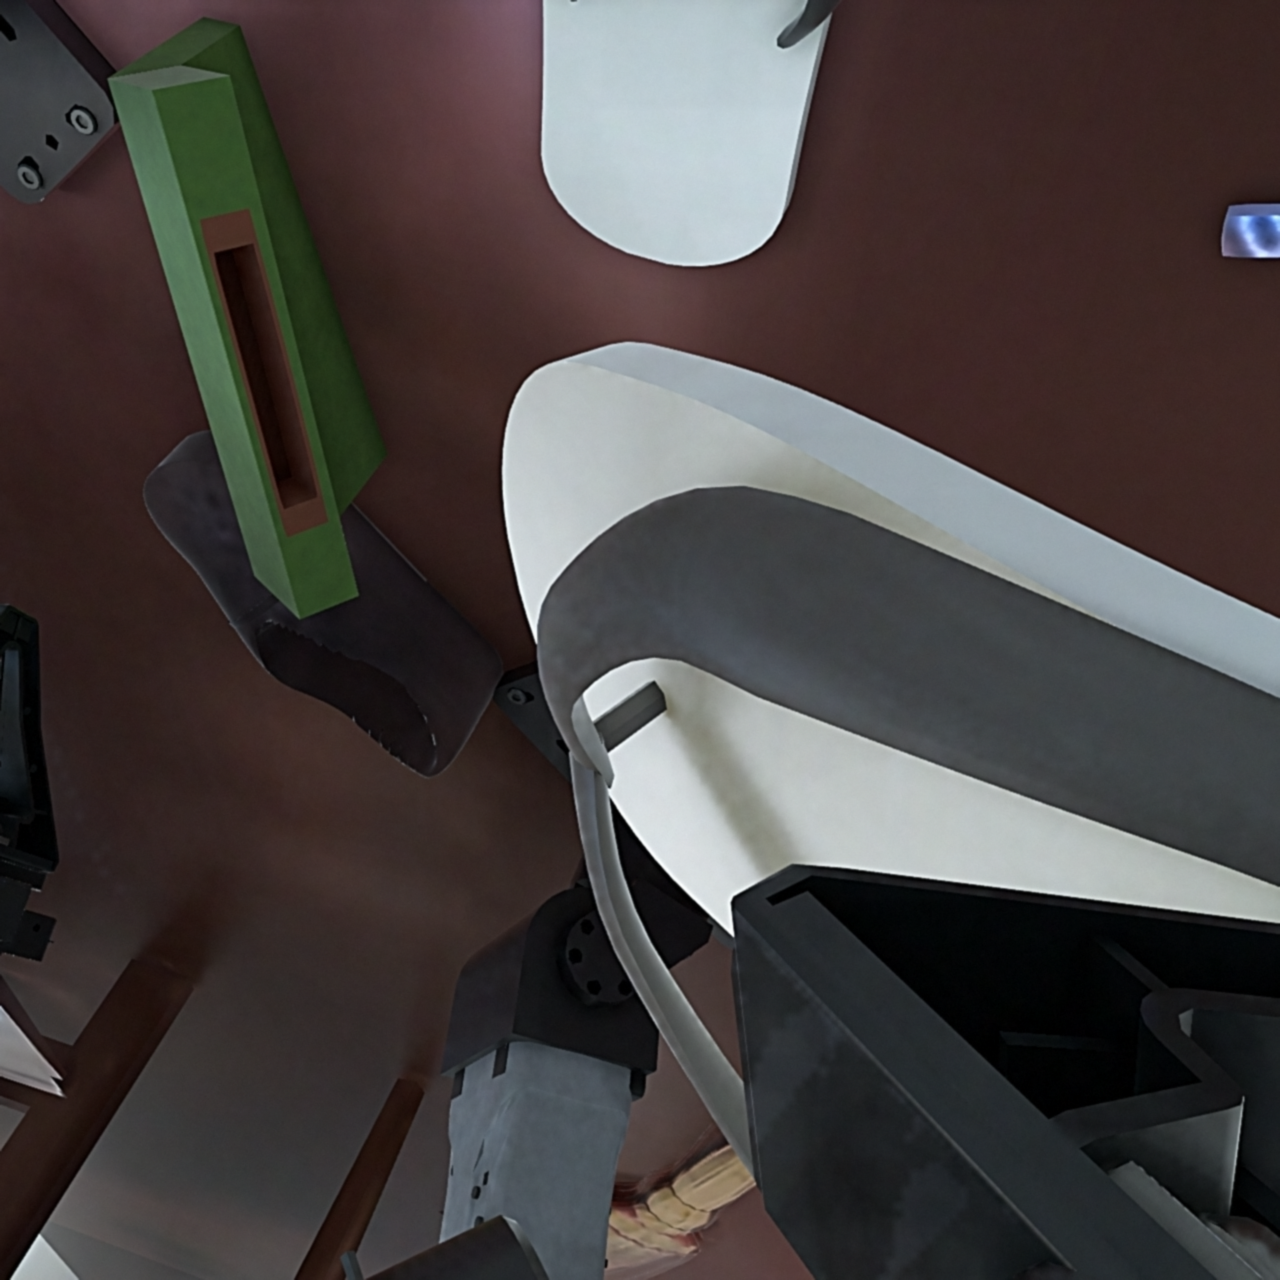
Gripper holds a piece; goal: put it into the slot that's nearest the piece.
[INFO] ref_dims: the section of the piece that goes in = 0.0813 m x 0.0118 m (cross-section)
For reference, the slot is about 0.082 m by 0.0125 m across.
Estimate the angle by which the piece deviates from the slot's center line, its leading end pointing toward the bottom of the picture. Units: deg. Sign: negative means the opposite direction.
6
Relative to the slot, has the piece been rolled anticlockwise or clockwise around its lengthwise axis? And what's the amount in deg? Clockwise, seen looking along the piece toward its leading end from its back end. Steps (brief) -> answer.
Across its leading end, its midline runs from (514, 569) to (563, 550)
Matched to the slot, that would run from (514, 569) to (563, 551)
So it's rolled about 1° anticlockwise
Final answer: 1° anticlockwise
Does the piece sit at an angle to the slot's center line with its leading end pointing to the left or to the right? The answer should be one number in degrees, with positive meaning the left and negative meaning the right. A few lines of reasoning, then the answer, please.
Leading end at (539, 560)
50 mm back along its center line: (669, 640)
If it were straight, that would be at (691, 659)
The difference has a component of 21.6 px to the left
At about 4.93 px/mm, that's 21.6 / 4.93 = 4.4 mm
Its back end leans asin(4.4 / 50) = 5° that way, so its leading end points to the right
Final answer: -5
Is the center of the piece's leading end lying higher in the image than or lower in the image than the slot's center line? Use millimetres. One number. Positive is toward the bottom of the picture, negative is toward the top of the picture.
-8.6
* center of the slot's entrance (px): (269, 382)
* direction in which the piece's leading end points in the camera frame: [-0.51, -0.32, 0.80]
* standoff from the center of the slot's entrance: 173.4 mm
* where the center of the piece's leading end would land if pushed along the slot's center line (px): (233, 360)
